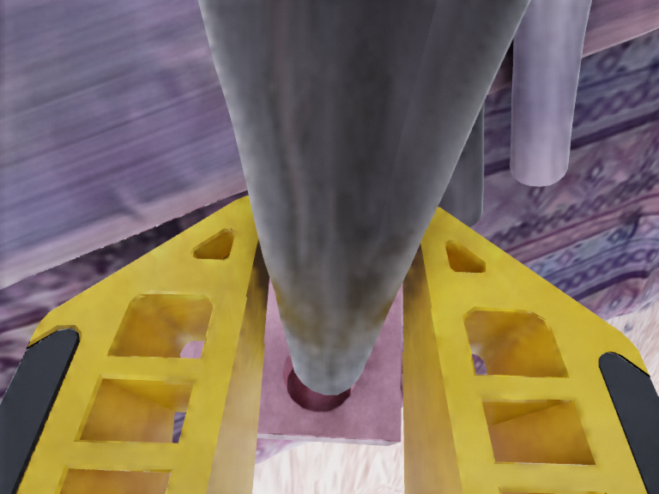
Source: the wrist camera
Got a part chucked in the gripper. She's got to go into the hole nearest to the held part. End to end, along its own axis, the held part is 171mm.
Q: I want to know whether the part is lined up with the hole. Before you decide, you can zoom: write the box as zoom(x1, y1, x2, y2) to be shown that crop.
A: zoom(220, 300, 390, 470)
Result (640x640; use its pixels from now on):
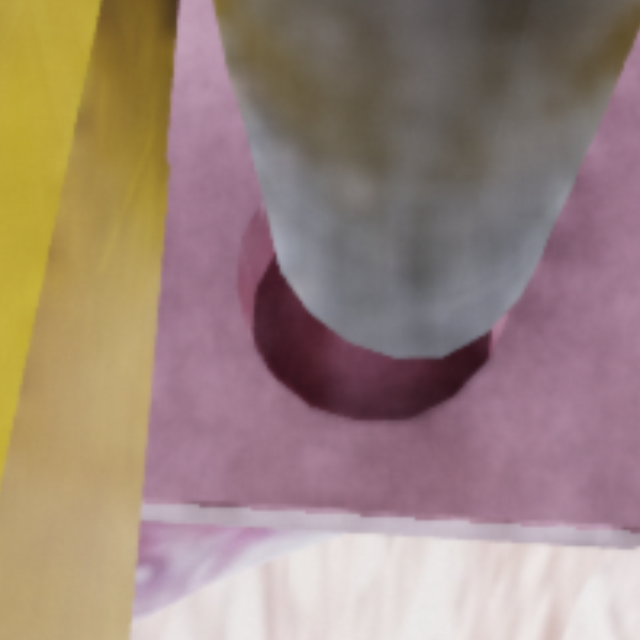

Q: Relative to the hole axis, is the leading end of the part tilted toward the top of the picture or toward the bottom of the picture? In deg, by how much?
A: up, 0.2 deg

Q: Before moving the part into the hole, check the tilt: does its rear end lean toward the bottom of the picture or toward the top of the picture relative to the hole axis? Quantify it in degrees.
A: down, 0.2 deg

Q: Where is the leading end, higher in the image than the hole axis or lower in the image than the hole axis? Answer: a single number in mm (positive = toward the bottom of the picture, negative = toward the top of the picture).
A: -2.7

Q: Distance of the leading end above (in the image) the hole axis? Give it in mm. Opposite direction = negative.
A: 2.7

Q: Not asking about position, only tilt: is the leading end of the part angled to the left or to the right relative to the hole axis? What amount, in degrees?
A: right, 0.4 deg

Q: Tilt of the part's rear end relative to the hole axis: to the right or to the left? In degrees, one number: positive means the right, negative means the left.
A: -0.4

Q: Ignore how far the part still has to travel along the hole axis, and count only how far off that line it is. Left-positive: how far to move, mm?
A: 2.6 mm
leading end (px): (408, 218)
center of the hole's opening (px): (374, 278)
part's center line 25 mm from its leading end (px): (413, 156)
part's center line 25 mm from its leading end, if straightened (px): (416, 155)
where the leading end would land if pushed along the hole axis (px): (405, 246)
